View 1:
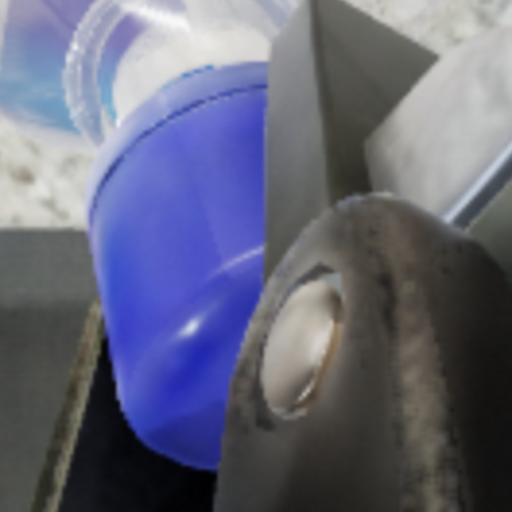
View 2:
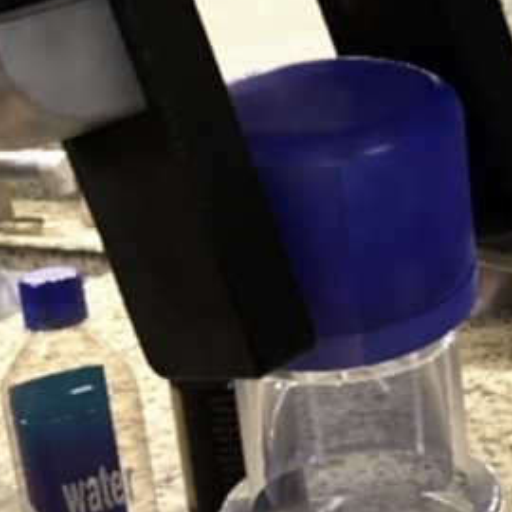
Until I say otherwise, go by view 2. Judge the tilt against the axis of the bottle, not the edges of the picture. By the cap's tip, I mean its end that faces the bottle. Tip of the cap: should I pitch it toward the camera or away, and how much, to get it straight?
Toward, 10°
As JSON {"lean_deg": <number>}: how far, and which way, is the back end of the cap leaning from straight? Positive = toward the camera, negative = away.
{"lean_deg": 10}
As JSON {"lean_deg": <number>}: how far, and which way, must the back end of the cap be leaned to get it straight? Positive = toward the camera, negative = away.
{"lean_deg": -10}
